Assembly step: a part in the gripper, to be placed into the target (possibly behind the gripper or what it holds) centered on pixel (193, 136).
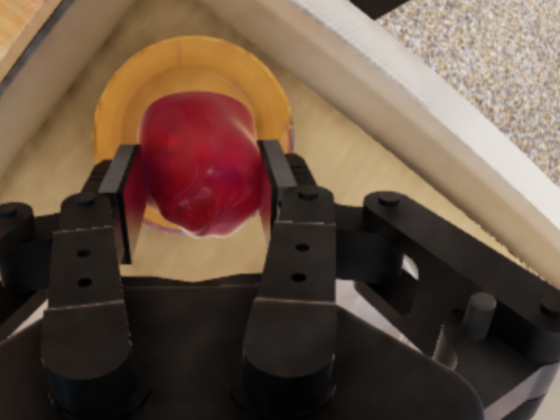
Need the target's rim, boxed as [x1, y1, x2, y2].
[98, 40, 288, 230]

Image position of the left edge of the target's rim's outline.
(96, 135)

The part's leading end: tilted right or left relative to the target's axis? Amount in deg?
Left, 6 deg

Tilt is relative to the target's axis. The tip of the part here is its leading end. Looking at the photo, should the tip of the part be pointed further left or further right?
It should be pointed further right.

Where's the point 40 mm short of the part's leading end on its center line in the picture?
(213, 214)

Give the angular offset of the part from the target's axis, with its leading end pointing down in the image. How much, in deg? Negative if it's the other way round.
-32

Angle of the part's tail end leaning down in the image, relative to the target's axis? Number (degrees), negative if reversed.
32

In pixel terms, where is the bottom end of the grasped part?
(195, 139)

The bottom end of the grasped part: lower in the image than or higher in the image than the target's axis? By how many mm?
Lower, 1.2 mm

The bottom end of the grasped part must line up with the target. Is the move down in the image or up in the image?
Up

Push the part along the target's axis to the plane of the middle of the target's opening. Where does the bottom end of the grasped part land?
(192, 139)

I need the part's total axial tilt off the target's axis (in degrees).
32 deg
